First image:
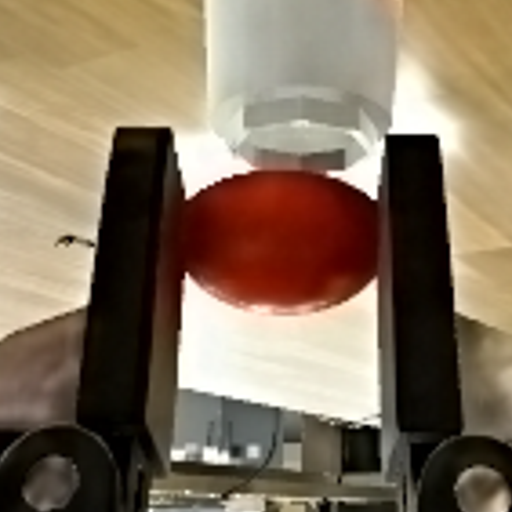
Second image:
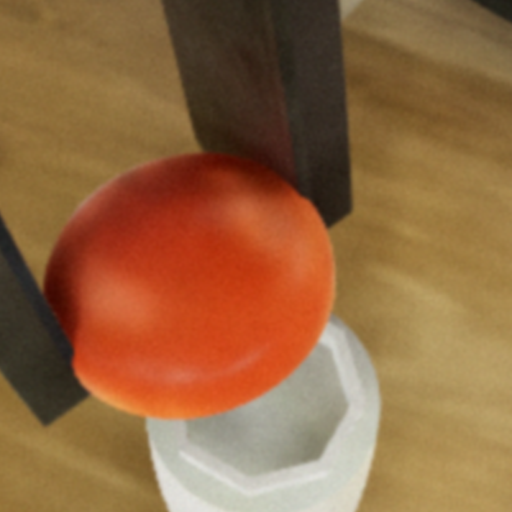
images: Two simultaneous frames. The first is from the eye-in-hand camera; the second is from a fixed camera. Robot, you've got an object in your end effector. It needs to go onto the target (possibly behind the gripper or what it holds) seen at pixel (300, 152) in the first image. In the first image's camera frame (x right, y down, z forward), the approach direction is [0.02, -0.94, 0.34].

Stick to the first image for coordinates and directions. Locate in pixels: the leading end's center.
(282, 228)

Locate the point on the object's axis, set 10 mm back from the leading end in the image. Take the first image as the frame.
(280, 292)

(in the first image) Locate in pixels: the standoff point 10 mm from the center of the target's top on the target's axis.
(299, 213)

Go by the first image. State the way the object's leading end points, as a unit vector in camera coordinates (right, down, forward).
[0.01, -0.83, 0.56]

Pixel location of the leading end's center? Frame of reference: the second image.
(191, 290)

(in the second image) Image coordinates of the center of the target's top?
(262, 388)

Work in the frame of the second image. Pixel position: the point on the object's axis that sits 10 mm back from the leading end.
(169, 227)

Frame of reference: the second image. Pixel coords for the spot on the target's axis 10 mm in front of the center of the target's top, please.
(263, 360)

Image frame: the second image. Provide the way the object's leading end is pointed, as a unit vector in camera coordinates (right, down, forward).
[0.02, 0.58, 0.81]

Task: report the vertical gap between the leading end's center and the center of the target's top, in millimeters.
15 mm

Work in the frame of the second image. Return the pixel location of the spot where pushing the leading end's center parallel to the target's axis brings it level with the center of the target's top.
(200, 341)

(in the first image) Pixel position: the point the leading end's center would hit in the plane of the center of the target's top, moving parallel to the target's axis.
(284, 128)

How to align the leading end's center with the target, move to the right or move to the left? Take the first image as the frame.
Right

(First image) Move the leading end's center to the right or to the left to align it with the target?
Right

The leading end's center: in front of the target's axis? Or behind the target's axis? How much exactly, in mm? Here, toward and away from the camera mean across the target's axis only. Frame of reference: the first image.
In front, 9 mm

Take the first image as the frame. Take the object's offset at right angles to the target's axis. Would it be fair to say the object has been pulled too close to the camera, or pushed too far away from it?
pulled

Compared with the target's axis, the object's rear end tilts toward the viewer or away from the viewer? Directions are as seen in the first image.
Toward

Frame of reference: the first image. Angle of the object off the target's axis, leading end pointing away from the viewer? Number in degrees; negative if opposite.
14
